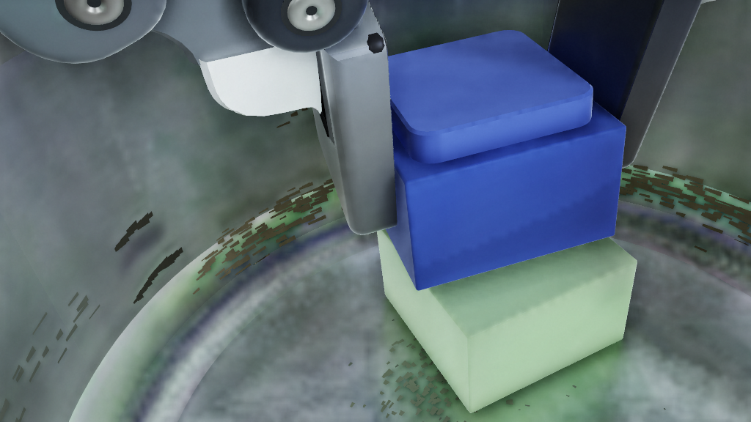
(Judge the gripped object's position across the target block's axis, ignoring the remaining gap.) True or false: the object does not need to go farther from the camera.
True
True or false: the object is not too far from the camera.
False
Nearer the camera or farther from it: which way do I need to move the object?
Nearer the camera.
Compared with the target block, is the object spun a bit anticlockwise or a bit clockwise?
clockwise
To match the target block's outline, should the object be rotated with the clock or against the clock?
against
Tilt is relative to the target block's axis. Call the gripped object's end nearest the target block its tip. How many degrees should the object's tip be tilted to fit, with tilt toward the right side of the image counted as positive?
-2°
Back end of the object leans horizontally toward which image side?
Left
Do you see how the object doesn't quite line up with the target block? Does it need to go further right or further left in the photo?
It needs to go further right.
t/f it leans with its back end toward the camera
false
